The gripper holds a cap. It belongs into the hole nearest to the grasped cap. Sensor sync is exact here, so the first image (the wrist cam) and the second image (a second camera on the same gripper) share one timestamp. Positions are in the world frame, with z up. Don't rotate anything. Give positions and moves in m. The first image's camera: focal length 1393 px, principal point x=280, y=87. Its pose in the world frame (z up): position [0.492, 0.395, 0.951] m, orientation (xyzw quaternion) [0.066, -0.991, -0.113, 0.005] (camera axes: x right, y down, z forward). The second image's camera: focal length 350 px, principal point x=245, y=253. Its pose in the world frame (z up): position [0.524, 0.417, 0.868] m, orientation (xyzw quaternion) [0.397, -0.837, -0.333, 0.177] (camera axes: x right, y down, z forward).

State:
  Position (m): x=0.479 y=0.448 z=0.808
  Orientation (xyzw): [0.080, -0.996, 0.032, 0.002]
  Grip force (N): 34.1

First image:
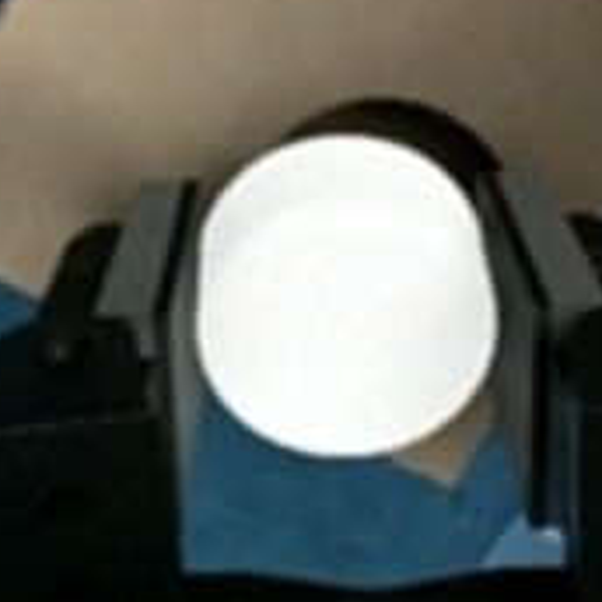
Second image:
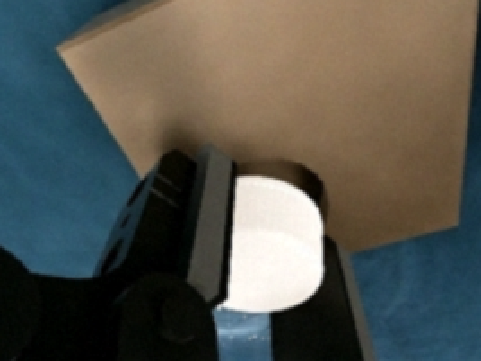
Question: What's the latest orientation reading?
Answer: [0.080, -0.996, 0.032, 0.002]
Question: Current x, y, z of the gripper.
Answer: x=0.479 y=0.448 z=0.808
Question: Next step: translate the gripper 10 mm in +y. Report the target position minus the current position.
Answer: x=0.000 y=0.010 z=0.000
